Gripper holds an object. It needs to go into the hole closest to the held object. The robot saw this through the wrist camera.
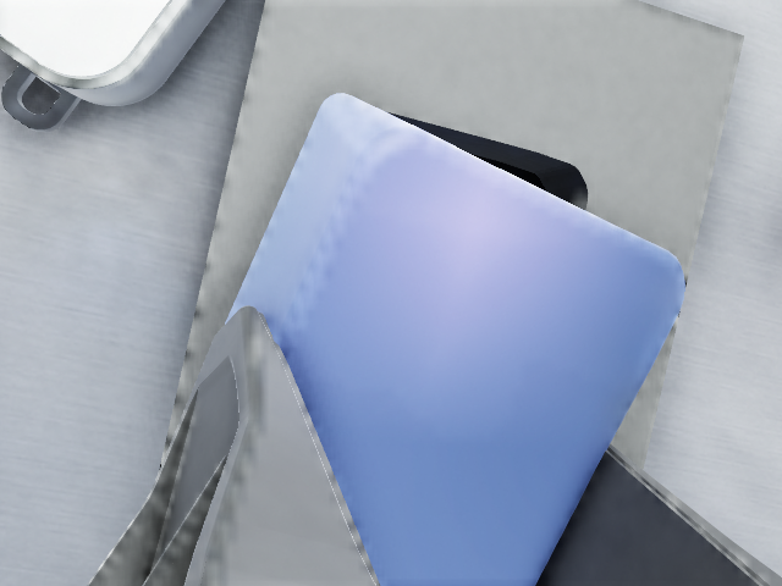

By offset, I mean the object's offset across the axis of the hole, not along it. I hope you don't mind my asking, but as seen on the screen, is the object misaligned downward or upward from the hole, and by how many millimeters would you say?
Downward, 2.8 mm
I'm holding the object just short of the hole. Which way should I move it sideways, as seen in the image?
Right.
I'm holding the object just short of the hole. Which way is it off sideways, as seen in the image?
Left.
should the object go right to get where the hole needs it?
yes
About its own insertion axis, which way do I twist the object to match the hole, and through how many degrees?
Counterclockwise, through 9 degrees.
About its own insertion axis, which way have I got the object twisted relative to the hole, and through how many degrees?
Clockwise, through 9 degrees.
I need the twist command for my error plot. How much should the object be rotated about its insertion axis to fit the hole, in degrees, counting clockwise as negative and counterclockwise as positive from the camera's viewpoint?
9°
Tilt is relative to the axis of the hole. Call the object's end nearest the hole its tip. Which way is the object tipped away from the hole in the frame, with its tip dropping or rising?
rising
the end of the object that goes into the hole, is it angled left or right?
left
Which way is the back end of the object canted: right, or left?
It's canted right.
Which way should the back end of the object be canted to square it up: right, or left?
It should be canted left.
